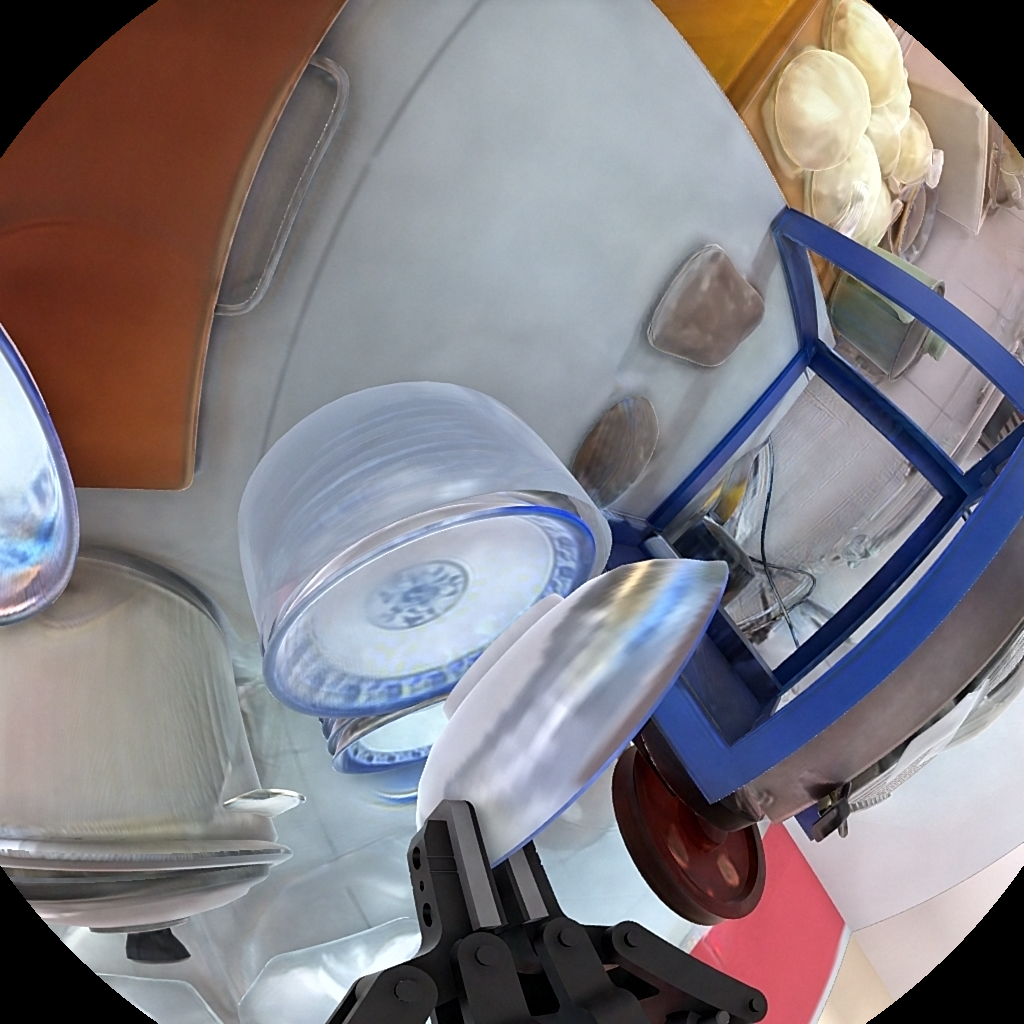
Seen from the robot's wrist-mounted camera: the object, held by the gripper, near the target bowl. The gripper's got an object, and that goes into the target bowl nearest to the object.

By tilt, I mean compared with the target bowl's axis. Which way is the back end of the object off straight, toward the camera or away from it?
Away from the camera, by 7°.
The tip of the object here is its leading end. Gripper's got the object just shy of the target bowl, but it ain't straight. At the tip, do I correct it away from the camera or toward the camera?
Away
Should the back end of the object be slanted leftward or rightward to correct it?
It should be slanted leftward.
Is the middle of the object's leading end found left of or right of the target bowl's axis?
Right
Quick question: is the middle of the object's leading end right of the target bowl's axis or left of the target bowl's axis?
Right
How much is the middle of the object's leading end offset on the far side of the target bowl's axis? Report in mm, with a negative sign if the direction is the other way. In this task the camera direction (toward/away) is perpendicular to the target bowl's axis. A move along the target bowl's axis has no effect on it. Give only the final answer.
-23.3
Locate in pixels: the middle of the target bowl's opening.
[444, 639]
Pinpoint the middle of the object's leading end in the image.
[502, 656]
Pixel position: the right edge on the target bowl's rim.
[589, 564]
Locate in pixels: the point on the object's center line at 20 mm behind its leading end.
[536, 687]
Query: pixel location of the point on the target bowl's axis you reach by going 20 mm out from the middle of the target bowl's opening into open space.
[461, 673]
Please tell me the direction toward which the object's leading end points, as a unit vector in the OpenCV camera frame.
[-0.73, -0.58, 0.36]
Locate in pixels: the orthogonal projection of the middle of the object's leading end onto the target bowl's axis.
[469, 689]
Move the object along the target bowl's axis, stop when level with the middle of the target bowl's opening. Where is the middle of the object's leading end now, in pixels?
[472, 603]
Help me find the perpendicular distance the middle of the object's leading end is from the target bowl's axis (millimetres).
30.7
